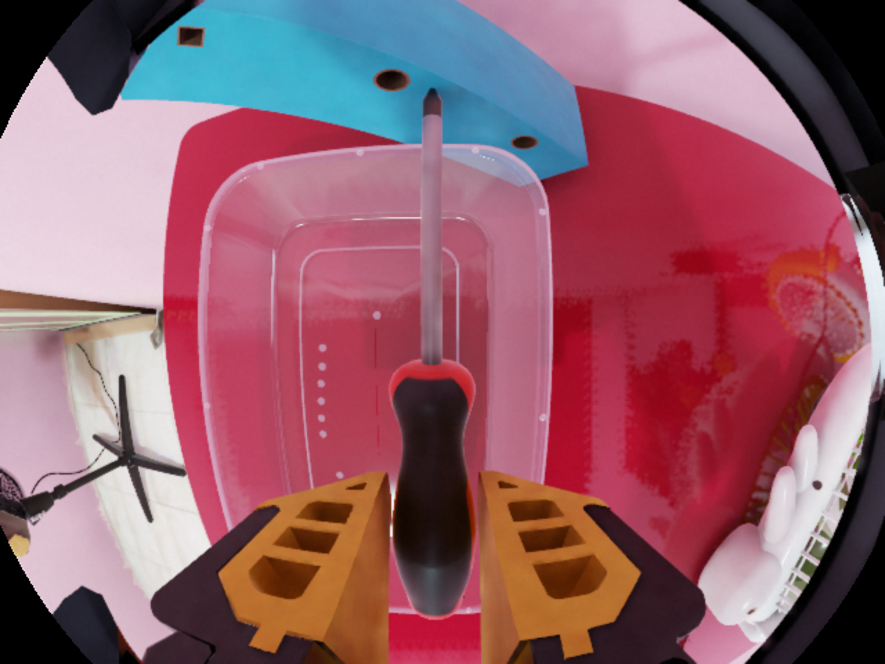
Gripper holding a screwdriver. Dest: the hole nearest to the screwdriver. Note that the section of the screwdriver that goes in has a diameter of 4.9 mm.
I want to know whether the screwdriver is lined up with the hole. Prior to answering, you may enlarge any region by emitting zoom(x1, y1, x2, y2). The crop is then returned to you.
zoom(340, 40, 520, 220)
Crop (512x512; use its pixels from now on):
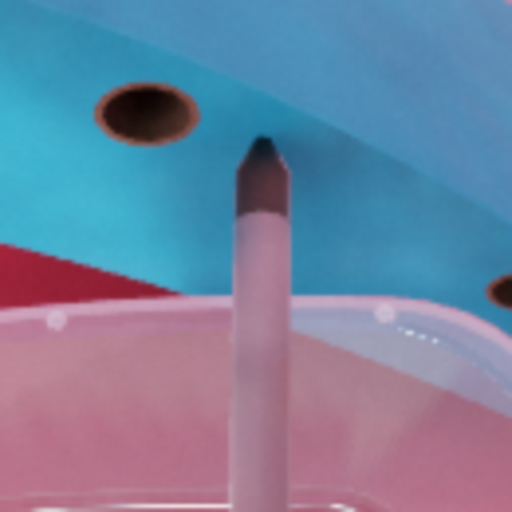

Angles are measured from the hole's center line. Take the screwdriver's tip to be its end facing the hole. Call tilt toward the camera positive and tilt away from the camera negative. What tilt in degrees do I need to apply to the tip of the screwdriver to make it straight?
-7.2°

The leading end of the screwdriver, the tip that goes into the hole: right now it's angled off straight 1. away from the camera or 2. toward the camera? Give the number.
2

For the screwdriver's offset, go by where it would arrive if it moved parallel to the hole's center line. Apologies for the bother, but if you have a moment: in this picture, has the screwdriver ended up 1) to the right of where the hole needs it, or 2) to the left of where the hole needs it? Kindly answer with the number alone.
1

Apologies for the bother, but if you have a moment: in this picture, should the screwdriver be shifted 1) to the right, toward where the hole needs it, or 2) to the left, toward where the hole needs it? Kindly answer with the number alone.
2

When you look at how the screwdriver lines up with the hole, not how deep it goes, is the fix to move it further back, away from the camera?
No

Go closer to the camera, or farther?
Closer.
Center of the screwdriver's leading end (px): (263, 138)
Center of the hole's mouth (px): (146, 115)
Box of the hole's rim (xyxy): [102, 87, 190, 141]
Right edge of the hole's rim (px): (191, 115)
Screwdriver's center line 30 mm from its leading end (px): (259, 449)
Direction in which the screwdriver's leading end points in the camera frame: [0.00, -0.99, -0.15]
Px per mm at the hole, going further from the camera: 7.1

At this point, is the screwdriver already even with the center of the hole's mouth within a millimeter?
Yes
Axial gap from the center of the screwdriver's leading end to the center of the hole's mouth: 1 mm
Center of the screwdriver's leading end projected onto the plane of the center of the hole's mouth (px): (263, 133)
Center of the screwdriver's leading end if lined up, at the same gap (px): (146, 120)
